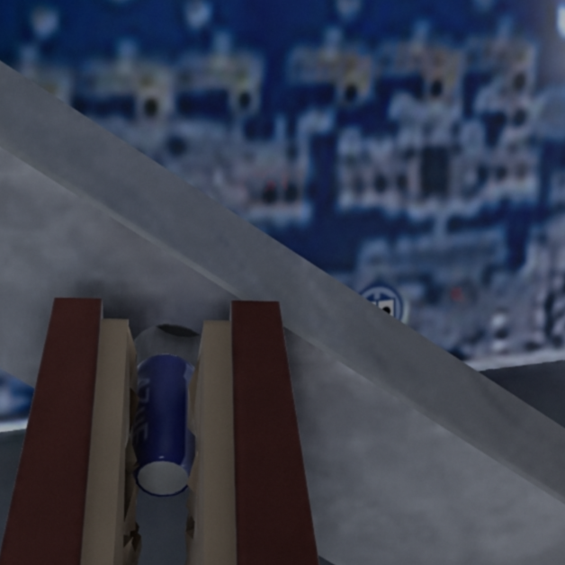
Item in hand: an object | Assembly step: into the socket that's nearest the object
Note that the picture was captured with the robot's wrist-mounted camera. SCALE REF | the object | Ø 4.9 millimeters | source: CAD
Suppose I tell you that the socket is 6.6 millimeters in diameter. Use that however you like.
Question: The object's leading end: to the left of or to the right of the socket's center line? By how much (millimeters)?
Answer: 0.2 mm left
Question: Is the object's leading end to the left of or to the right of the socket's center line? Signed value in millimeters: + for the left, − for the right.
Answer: 0.2
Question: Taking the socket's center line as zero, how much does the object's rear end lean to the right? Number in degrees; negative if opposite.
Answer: 8
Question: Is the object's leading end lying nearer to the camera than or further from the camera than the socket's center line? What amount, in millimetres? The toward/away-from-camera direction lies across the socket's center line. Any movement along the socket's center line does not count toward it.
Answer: 0.1 mm further
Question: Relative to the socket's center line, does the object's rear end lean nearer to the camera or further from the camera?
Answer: further
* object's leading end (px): x=165, y=372
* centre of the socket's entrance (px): x=172, y=356
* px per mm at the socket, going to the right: 12.6
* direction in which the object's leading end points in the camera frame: [0.04, -0.67, 0.74]
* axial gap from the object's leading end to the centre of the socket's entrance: 1.9 mm
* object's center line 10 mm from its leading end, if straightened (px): x=146, y=461
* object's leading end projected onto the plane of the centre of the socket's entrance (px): x=169, y=357
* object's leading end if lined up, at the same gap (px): x=168, y=372
